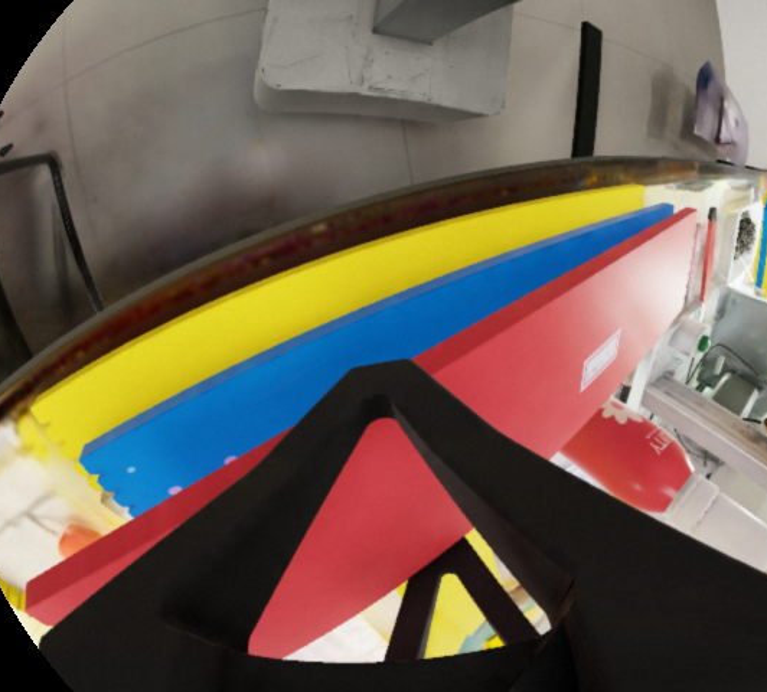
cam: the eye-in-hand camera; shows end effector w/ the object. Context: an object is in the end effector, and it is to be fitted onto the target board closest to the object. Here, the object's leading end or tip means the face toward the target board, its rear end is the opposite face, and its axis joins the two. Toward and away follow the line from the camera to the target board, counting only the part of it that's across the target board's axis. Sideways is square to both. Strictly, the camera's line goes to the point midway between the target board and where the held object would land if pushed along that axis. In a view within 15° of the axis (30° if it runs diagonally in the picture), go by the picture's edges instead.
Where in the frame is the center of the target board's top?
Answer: (491, 351)
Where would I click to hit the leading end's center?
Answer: (546, 377)
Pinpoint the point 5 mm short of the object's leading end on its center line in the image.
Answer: (557, 382)
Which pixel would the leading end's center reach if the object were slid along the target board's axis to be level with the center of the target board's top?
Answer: (491, 341)
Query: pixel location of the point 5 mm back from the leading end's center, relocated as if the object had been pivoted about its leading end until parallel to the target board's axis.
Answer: (556, 383)
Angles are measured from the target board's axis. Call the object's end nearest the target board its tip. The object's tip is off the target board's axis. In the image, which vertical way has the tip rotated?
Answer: Down
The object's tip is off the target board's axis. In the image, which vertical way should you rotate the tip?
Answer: Up
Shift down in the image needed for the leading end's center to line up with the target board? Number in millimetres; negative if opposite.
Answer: 3
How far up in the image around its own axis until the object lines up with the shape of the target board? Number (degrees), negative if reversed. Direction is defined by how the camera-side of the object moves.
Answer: -1.5
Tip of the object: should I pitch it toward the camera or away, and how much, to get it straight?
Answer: Away, 5.9°
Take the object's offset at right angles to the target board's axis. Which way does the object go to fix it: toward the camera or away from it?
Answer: Away from the camera, 3 mm.
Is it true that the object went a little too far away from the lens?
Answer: No
